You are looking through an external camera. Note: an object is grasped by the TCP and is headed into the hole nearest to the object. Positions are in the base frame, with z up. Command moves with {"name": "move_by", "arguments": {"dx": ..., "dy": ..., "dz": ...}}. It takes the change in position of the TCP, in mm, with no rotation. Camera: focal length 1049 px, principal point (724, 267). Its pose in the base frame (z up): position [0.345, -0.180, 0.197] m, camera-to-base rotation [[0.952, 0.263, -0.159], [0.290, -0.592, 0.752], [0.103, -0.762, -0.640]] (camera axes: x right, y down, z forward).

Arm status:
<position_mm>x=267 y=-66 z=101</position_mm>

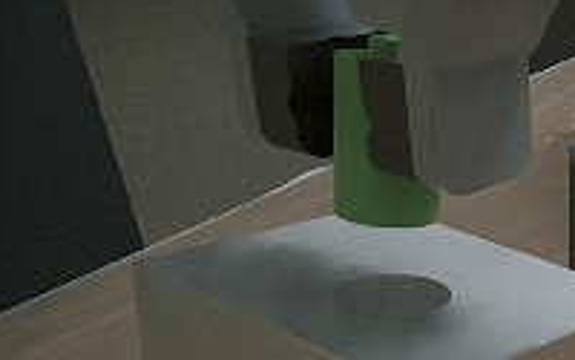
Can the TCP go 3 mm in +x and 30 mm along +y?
{"name": "move_by", "arguments": {"dx": 3, "dy": 30, "dz": 0}}
